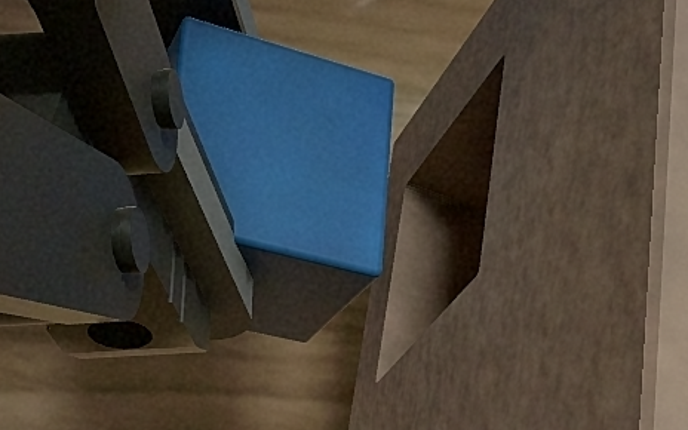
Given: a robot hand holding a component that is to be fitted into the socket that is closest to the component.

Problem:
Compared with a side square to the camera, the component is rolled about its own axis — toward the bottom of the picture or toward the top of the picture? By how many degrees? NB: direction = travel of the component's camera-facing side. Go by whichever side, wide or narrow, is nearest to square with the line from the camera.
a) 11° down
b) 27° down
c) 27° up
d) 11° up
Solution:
c

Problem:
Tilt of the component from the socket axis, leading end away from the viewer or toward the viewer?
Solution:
away

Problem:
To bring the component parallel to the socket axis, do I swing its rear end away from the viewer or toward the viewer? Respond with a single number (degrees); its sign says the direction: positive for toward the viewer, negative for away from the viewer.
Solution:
-5

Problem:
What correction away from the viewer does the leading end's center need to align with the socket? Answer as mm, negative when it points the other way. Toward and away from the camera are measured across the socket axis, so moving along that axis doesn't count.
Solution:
-12

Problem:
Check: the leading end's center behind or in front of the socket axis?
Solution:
behind

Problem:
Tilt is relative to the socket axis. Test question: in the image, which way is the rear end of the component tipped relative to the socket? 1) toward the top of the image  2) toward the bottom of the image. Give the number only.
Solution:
2

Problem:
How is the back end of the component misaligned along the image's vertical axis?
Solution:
Tilted down

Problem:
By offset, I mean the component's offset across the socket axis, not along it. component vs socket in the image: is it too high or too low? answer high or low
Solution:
low

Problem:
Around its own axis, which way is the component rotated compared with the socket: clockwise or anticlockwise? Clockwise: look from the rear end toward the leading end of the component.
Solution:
clockwise

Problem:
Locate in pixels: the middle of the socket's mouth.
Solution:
(437, 224)

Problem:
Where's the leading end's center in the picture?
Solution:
(350, 217)

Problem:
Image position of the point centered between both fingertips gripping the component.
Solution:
(157, 167)

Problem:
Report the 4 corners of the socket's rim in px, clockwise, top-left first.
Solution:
(505, 51), (479, 273), (375, 384), (405, 185)

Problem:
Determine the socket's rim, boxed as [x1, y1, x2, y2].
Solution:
[375, 51, 505, 384]

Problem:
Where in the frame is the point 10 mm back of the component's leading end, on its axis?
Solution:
(271, 197)

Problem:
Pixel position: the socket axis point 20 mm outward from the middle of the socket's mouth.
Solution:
(273, 165)

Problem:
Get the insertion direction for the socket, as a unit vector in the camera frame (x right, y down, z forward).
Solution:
[0.89, 0.27, 0.37]

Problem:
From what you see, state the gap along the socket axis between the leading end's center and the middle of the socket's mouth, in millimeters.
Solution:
7

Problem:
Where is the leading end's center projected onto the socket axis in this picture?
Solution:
(379, 203)

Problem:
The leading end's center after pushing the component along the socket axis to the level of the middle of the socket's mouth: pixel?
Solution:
(405, 236)
